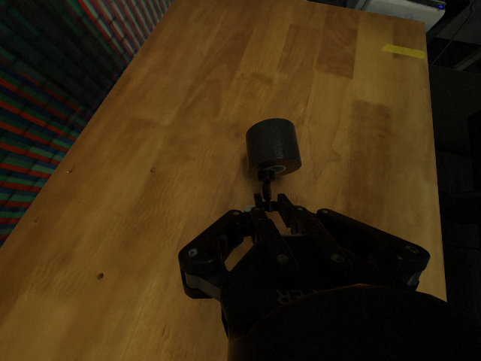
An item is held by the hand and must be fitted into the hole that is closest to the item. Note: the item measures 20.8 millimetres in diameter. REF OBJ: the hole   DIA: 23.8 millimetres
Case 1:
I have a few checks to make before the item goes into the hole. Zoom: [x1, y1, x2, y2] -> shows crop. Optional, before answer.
[220, 120, 320, 220]
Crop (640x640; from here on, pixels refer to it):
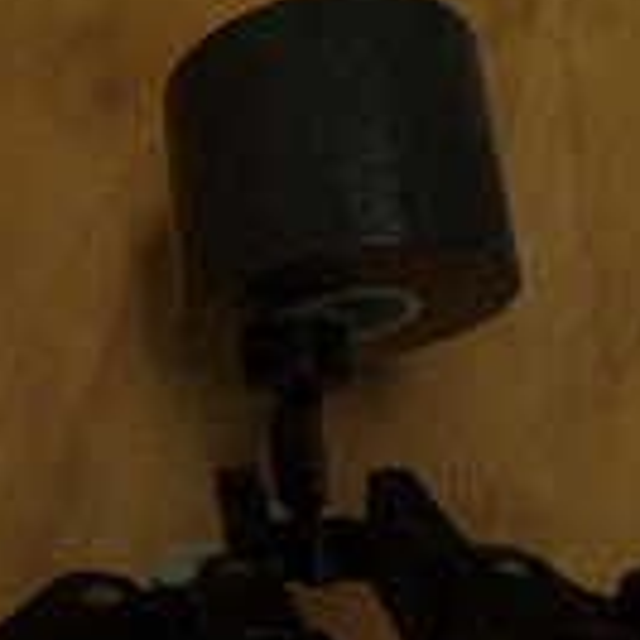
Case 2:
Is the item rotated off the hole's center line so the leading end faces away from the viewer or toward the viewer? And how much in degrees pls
Away, 0.7 deg
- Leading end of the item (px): (293, 333)
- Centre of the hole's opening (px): (345, 317)
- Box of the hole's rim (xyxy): [284, 294, 407, 337]
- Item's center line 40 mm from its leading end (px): (309, 537)
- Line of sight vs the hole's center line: 71.3 deg
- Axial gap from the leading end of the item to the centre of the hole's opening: 2.5 mm
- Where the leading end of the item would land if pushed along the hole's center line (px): (291, 320)
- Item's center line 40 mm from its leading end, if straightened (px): (316, 537)
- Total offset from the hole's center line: 10.6 mm
